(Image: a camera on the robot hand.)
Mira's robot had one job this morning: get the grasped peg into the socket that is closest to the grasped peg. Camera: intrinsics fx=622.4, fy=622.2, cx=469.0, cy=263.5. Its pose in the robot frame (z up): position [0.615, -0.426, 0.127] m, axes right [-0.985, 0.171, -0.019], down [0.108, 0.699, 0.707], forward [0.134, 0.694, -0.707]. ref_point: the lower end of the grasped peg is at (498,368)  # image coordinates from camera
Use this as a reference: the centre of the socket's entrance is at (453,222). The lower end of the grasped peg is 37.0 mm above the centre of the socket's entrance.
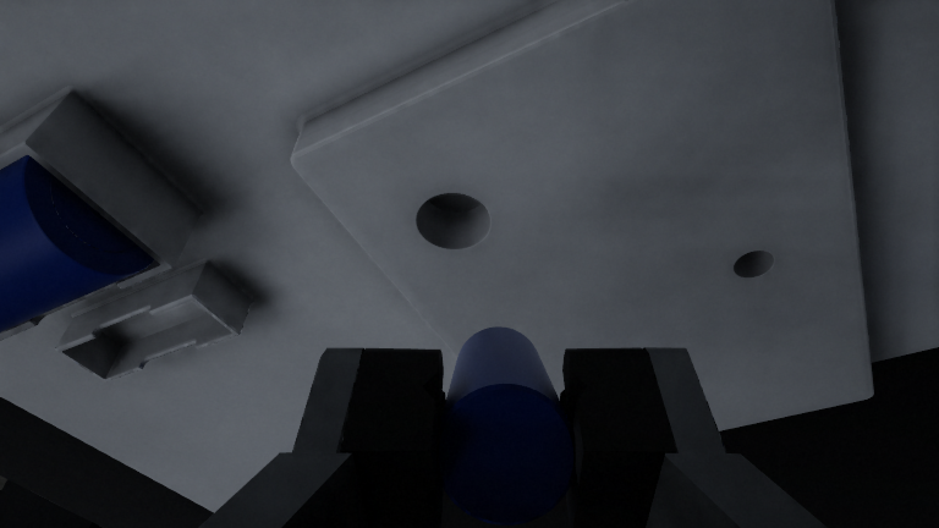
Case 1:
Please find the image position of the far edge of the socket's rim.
(453,249)

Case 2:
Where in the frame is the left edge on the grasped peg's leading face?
(456,367)

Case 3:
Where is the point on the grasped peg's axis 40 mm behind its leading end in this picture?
(503,431)

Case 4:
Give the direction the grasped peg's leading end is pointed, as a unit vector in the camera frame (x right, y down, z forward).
[0.03, -0.03, 1.00]

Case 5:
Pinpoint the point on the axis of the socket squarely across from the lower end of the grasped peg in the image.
(446,354)

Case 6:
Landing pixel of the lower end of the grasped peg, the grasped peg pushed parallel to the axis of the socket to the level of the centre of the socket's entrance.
(496,237)

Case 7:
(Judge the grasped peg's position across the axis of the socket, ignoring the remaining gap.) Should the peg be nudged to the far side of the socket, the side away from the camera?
No

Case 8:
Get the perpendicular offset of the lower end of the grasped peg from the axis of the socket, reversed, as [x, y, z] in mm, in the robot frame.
[9.0, -5.9, 0.0]

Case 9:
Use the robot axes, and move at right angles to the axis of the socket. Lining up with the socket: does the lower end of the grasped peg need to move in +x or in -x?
+x

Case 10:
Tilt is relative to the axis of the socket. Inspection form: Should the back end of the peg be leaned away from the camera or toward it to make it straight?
The back end should be leaned 43° away from the camera.

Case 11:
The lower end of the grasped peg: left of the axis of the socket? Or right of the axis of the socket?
right

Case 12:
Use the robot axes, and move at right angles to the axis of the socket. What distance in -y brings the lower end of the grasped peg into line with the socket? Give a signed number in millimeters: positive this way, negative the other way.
6
